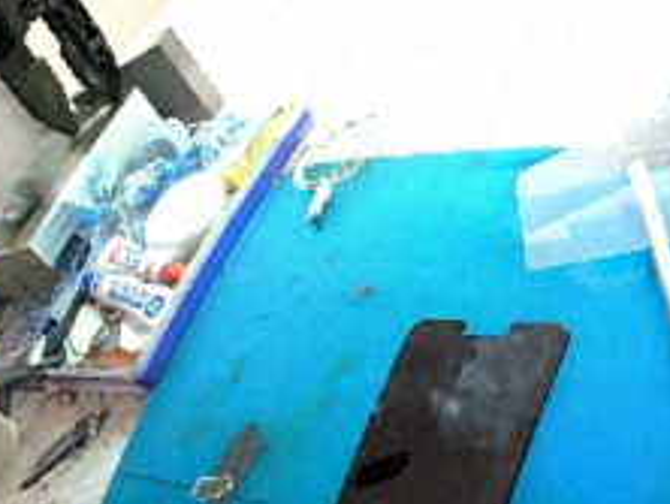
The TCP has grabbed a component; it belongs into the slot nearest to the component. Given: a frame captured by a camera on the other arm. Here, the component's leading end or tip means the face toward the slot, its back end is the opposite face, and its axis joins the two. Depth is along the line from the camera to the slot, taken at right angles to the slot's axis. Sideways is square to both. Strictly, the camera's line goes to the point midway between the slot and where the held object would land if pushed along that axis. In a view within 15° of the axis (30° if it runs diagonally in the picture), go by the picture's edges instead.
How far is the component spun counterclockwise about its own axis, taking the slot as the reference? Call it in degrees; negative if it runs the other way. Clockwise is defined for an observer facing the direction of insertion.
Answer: 7
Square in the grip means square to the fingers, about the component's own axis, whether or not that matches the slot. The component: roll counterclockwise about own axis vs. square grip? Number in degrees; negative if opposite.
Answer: 6
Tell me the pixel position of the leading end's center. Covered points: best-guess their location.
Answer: (102, 109)
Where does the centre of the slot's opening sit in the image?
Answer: (110, 89)
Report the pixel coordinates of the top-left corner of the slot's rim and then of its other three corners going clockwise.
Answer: (87, 101), (130, 73), (134, 77), (91, 105)
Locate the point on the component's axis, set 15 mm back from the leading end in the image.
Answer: (90, 125)
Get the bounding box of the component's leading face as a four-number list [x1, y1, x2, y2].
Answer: [84, 93, 121, 125]
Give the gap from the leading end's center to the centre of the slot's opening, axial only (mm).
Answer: 17.8 mm
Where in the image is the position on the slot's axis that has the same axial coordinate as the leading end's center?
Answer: (98, 108)
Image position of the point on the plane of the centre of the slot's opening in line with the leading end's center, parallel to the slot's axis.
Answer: (114, 90)
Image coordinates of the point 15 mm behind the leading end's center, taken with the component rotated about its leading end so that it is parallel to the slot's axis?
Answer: (92, 126)
